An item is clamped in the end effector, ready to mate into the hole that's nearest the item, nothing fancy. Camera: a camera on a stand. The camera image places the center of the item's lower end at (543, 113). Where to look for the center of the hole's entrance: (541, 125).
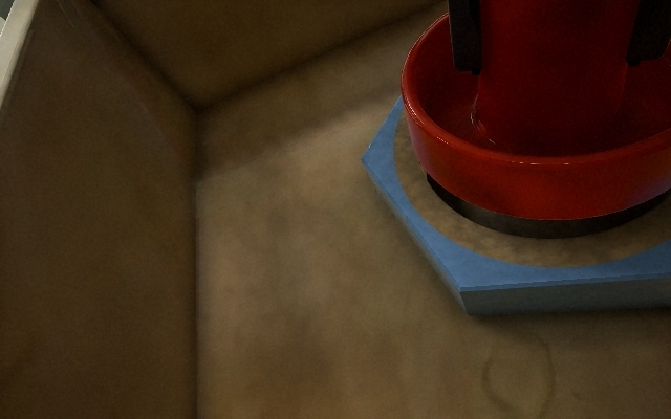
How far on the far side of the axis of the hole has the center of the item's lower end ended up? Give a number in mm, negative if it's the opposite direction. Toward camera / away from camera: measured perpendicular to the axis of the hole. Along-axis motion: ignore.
-3.3

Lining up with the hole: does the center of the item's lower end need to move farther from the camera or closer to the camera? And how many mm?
farther, 3.3 mm

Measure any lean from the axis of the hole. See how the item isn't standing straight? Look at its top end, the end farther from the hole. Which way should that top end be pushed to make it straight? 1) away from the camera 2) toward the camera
2
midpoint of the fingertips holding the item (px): (551, 44)
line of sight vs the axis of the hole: 38.4 degrees
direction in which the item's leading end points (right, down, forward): [0.30, 0.58, 0.76]
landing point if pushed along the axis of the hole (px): (542, 134)
